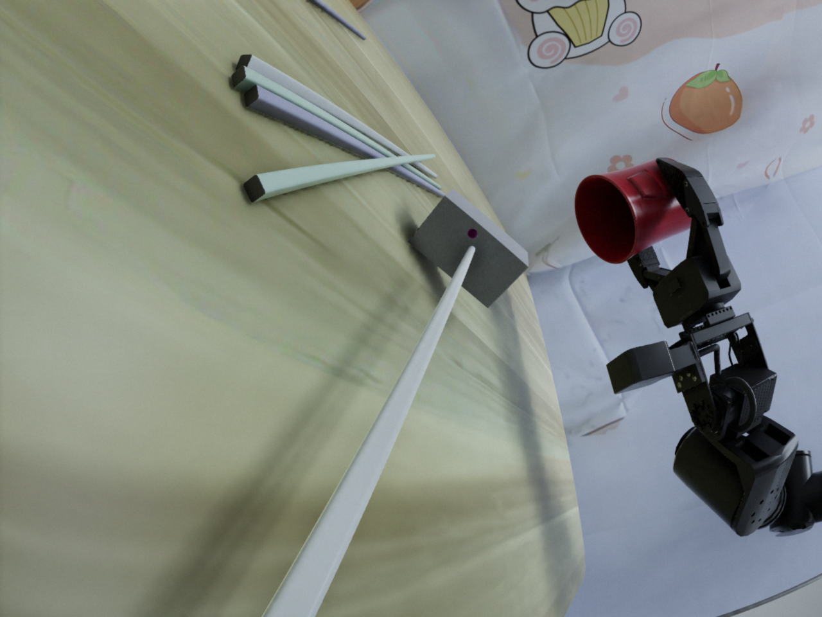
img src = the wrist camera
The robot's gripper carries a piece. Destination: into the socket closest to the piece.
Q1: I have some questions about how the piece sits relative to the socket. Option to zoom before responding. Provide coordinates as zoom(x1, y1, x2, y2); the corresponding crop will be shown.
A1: zoom(420, 200, 520, 300)
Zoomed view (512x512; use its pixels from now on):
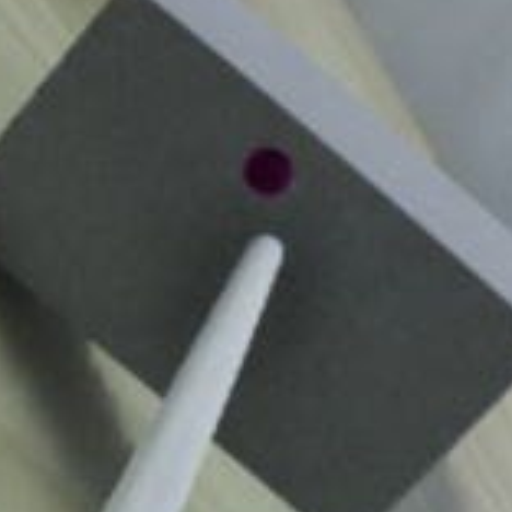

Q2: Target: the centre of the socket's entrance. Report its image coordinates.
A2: x=268, y=172

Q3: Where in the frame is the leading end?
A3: x=266, y=250

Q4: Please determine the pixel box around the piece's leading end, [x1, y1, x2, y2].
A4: [248, 233, 283, 267]

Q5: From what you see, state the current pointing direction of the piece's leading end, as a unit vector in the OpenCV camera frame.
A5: [0.27, -0.41, 0.87]

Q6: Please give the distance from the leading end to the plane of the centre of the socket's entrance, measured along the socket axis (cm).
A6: 0.61 cm

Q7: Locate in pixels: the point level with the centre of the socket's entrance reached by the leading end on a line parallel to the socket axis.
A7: x=271, y=235

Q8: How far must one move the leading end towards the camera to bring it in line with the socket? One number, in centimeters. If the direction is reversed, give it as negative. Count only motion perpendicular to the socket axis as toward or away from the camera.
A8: 0.69

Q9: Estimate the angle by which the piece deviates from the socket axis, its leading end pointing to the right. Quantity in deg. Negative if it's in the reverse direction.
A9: 1

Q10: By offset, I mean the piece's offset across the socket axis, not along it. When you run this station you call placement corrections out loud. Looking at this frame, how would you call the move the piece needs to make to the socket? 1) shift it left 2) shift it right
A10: 1

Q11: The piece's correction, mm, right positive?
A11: -3.2 mm
